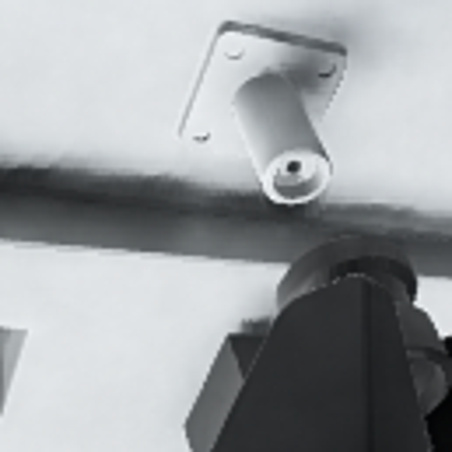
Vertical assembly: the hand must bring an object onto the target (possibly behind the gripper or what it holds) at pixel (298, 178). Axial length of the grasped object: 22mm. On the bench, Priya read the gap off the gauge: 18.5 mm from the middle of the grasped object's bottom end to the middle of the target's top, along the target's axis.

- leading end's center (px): (342, 283)
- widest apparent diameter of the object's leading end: 142 px
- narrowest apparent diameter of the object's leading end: 90 px
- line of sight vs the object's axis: 51°
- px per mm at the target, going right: 8.6
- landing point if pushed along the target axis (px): (291, 170)

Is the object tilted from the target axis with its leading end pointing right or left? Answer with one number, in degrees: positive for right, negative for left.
+1

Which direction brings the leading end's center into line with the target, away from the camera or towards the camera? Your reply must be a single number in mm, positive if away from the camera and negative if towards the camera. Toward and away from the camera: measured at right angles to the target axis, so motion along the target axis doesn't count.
+2

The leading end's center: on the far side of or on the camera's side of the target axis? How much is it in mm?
2 mm to the camera's side
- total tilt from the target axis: 1°
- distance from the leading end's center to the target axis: 2 mm
